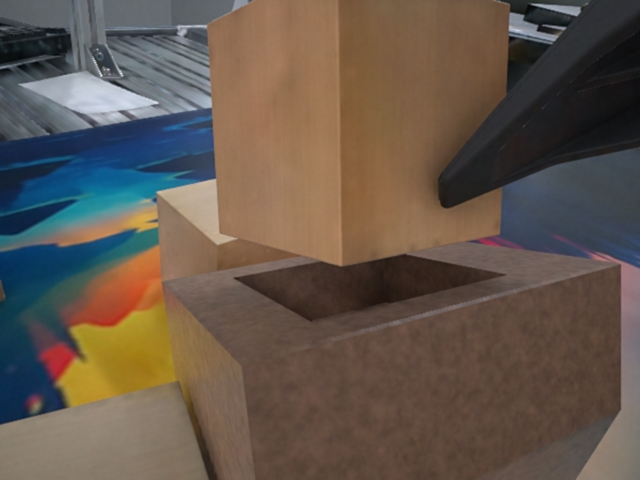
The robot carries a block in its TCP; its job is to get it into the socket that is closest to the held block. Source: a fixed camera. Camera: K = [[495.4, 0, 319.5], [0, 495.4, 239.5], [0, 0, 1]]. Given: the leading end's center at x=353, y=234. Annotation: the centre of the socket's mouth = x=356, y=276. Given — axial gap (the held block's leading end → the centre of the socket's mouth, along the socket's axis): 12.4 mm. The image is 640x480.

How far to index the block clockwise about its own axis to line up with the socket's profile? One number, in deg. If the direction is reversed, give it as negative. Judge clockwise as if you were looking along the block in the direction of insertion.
10

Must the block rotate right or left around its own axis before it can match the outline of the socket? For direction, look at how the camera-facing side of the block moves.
left

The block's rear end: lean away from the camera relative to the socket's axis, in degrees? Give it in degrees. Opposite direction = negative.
-1

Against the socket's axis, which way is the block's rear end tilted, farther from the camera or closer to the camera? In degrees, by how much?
closer, 1 degree

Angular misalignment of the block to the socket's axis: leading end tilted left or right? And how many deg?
left, 4 degrees

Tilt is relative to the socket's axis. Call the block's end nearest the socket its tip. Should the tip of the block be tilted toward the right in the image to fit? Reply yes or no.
yes
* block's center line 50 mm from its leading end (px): x=351, y=51
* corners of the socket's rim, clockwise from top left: x=232, y=277, x=382, y=249, x=508, y=274, x=312, y=322
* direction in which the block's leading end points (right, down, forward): [0.02, 0.98, 0.18]
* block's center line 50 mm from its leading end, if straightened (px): x=338, y=53
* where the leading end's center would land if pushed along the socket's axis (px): x=356, y=276
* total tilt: 4 degrees
